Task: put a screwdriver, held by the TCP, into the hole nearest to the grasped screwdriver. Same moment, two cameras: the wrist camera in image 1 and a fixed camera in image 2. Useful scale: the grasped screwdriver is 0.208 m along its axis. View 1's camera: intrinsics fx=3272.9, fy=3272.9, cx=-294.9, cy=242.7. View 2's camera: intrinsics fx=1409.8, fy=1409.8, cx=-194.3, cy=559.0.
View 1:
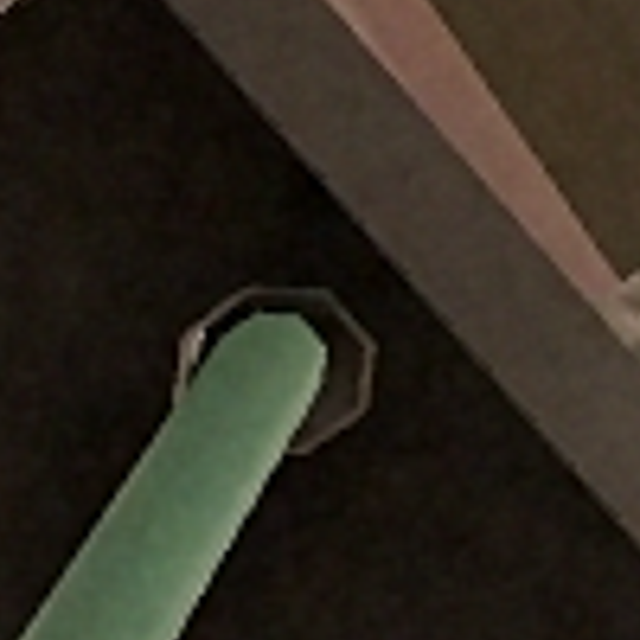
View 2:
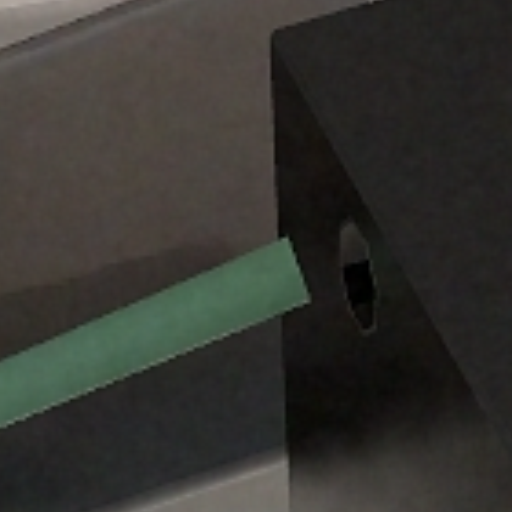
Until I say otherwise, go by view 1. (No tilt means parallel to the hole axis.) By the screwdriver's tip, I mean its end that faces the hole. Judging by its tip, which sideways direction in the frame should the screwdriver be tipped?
Left
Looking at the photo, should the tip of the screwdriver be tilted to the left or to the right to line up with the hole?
To the left.
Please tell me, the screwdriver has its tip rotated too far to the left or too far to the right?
Too far to the right.
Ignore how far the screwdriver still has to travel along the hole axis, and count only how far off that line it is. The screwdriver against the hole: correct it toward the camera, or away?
away
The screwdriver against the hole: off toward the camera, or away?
toward the camera
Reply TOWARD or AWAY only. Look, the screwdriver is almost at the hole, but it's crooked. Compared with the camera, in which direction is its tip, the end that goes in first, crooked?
TOWARD
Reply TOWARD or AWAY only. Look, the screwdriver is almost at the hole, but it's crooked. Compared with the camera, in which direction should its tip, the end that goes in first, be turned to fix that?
AWAY
